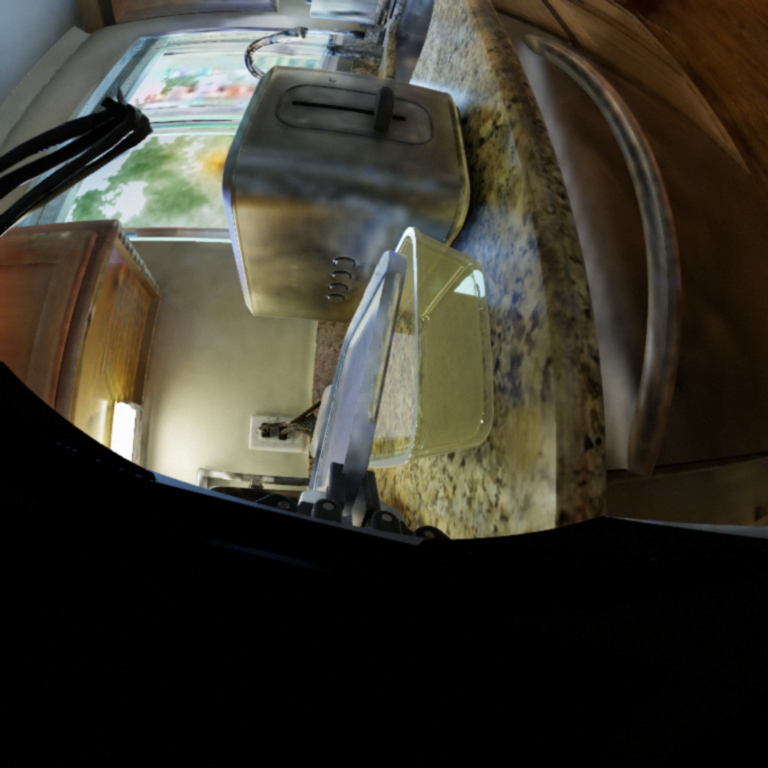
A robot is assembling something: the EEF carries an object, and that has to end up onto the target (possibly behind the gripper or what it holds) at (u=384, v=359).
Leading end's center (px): [355, 397]
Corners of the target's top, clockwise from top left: [415, 208], [417, 463], [363, 469], [368, 308]
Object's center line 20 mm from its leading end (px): [329, 390]
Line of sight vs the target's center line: 78°
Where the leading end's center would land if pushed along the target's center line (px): [384, 399]
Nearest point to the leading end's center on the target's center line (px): [356, 357]
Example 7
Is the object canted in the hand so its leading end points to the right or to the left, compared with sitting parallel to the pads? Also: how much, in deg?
Right, 88°
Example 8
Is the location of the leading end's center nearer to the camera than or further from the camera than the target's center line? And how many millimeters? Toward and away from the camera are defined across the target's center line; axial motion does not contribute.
Hard to tell from this view: somewhere between 11.0 mm nearer and 4.0 mm further. I'd look again from closer, or from another side.
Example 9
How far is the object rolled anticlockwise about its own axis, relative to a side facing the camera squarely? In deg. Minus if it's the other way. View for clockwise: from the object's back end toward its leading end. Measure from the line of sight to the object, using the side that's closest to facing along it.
+17
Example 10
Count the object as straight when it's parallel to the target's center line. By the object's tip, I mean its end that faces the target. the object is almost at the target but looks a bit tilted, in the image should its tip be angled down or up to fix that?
its tip should be angled up.
